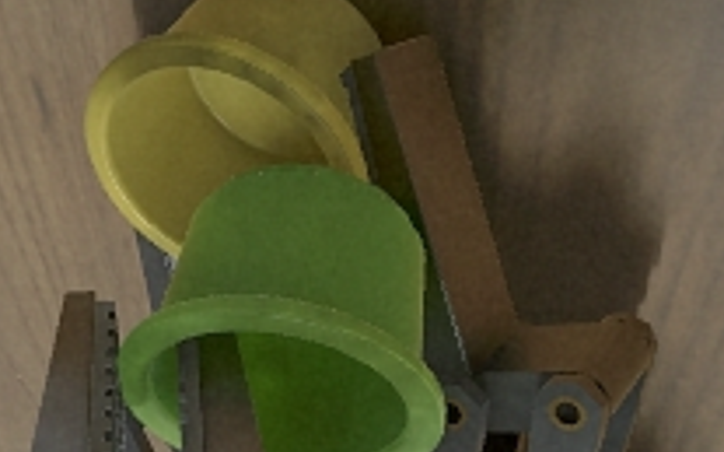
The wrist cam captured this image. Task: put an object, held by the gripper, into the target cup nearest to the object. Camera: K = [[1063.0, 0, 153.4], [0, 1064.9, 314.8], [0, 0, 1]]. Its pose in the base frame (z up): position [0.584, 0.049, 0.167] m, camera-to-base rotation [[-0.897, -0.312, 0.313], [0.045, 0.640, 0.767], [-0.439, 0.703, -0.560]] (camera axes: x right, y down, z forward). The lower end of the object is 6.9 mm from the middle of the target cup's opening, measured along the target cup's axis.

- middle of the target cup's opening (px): (216, 175)
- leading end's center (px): (307, 236)
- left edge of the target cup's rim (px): (107, 112)
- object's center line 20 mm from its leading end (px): (288, 333)
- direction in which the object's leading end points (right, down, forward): [0.23, -0.81, 0.54]
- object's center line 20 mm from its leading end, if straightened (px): (262, 319)
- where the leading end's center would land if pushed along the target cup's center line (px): (321, 210)
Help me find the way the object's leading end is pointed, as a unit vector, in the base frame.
[0.22, -0.09, -0.97]
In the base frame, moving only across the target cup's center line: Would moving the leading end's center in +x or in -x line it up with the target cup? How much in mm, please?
20.0 mm +x
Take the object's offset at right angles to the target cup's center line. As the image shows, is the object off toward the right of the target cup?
Yes
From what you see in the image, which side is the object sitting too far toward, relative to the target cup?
The right
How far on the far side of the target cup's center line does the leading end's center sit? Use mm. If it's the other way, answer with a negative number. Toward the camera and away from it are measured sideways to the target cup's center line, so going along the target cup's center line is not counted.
-6.0
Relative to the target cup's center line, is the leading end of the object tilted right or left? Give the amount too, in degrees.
13.8 degrees left
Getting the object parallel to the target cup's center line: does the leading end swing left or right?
right
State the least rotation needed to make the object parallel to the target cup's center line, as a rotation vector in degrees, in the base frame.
[5, 13, 0]
